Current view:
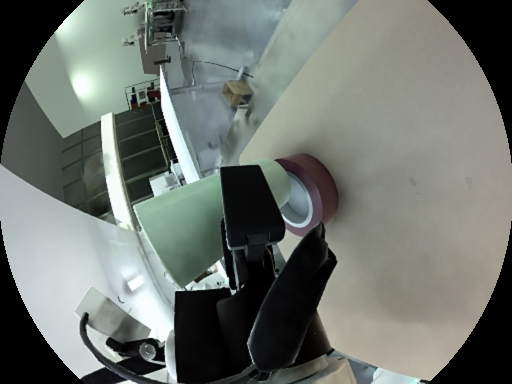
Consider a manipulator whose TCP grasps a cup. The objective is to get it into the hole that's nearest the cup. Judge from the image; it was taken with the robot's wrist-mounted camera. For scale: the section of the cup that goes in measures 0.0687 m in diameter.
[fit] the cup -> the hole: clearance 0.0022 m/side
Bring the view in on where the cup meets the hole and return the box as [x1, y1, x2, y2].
[110, 70, 370, 330]
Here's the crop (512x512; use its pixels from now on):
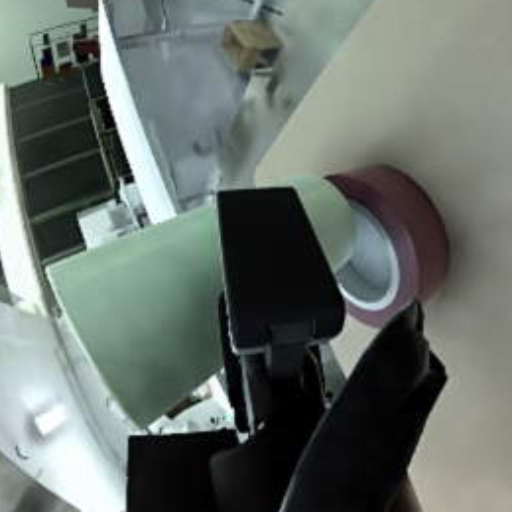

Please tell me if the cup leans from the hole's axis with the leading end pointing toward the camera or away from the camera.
away

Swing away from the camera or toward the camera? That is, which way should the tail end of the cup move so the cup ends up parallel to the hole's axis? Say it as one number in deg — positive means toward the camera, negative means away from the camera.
-8.3

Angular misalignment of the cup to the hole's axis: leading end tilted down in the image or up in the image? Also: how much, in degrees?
6.1° up

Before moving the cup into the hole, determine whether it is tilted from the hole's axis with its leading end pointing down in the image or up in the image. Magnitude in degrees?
6.1° up

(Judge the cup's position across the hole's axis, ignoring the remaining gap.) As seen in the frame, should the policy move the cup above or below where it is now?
Below
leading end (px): (318, 220)
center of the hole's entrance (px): (352, 256)
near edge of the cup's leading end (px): (349, 201)
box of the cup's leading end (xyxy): [283, 173, 358, 264]
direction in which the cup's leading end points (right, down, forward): [0.71, -0.41, 0.58]
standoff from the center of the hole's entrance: 17.4 mm
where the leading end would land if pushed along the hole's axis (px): (337, 212)
